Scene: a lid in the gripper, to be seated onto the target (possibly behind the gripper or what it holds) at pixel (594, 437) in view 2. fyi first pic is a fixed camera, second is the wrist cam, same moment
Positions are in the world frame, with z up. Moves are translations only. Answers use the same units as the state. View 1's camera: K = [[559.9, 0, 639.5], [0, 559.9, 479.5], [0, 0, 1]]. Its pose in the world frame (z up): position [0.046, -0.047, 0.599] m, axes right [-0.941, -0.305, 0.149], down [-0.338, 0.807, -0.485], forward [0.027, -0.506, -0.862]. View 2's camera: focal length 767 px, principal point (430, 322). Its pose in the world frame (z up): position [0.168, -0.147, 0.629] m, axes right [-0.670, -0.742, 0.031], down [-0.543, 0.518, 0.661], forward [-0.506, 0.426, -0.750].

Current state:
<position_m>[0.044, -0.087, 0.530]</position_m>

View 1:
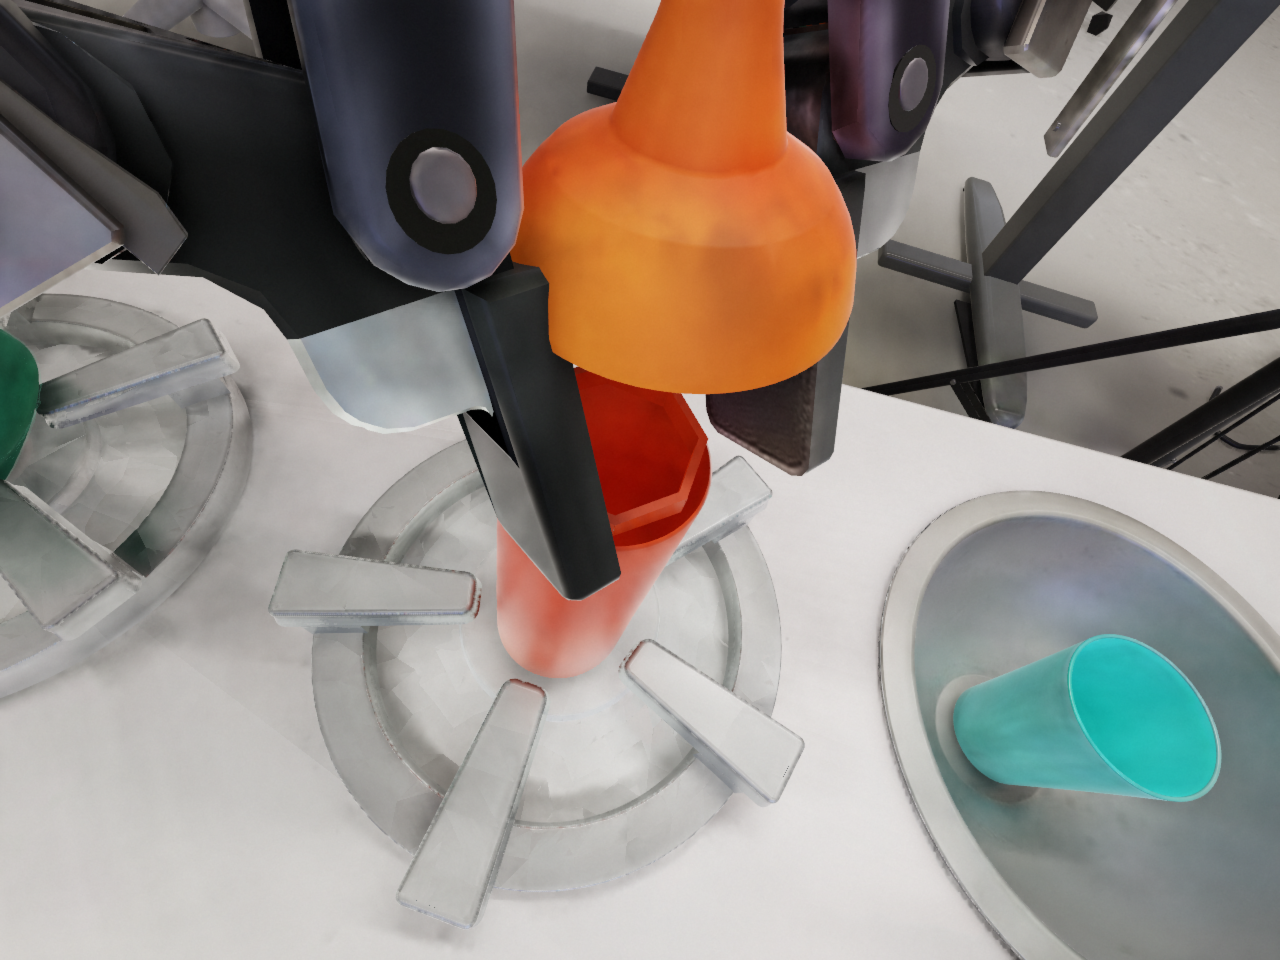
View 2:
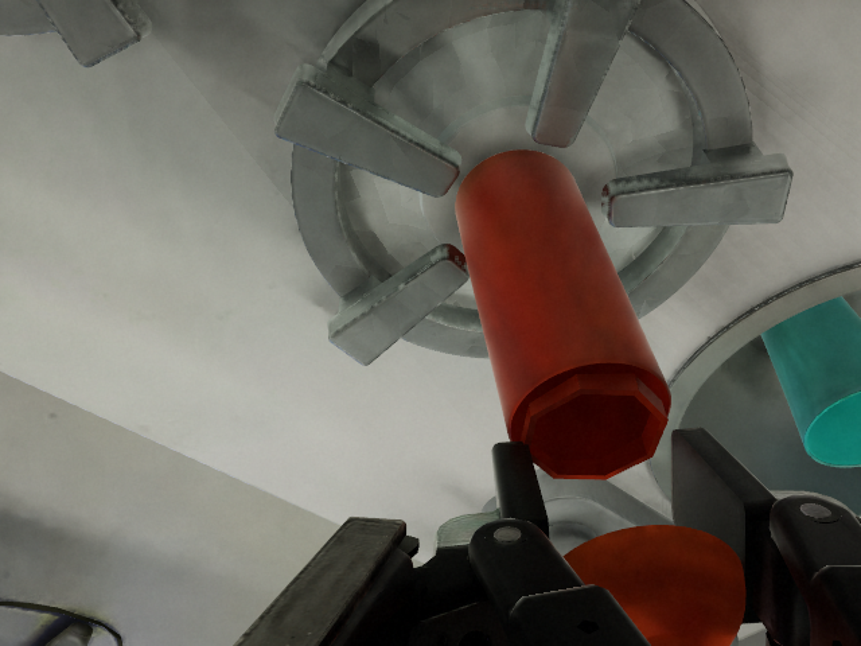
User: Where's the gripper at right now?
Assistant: [0.044, -0.087, 0.530]
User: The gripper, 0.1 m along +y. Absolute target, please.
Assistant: [0.044, 0.013, 0.530]
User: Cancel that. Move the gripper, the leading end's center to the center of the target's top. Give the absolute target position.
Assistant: [0.047, -0.087, 0.498]
